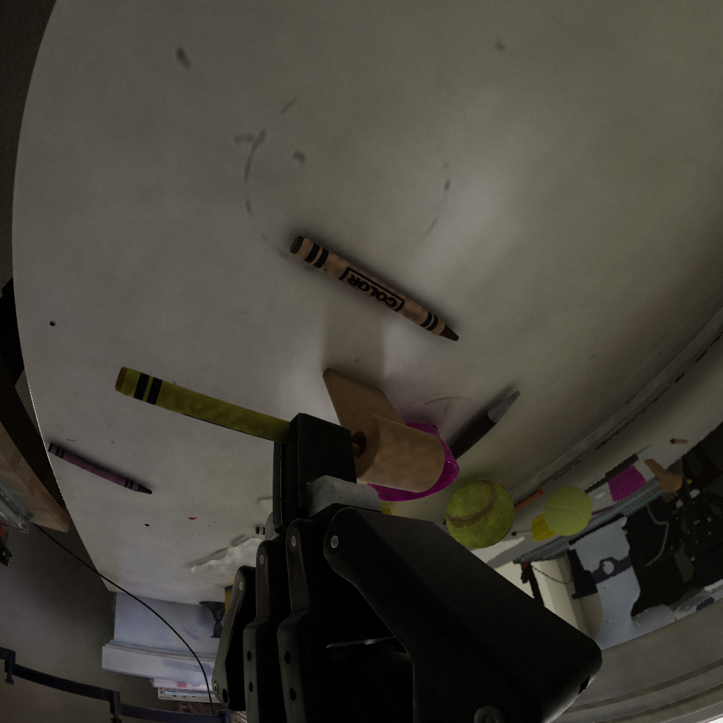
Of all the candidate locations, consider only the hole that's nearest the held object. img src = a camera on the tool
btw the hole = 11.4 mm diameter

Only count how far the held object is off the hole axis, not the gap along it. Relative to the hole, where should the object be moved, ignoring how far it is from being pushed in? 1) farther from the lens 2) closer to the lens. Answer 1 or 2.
1
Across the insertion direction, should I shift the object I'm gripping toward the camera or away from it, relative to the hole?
I should shift it away from the camera.
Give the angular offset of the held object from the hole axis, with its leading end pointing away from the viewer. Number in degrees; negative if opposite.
1
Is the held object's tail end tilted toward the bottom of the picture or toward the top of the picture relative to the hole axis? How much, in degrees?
1° down
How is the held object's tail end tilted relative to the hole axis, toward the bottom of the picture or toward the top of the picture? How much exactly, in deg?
1° down
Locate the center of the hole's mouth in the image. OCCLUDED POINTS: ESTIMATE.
[357, 445]
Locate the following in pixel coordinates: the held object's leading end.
[357, 451]
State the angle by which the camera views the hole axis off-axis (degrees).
55
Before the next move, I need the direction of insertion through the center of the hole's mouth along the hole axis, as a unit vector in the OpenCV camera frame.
[0.78, 0.35, 0.51]
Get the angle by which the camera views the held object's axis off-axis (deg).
54
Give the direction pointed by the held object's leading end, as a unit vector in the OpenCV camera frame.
[0.78, 0.33, 0.53]
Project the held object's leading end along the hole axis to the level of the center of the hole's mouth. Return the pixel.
[359, 452]
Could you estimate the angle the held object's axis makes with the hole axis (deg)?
2
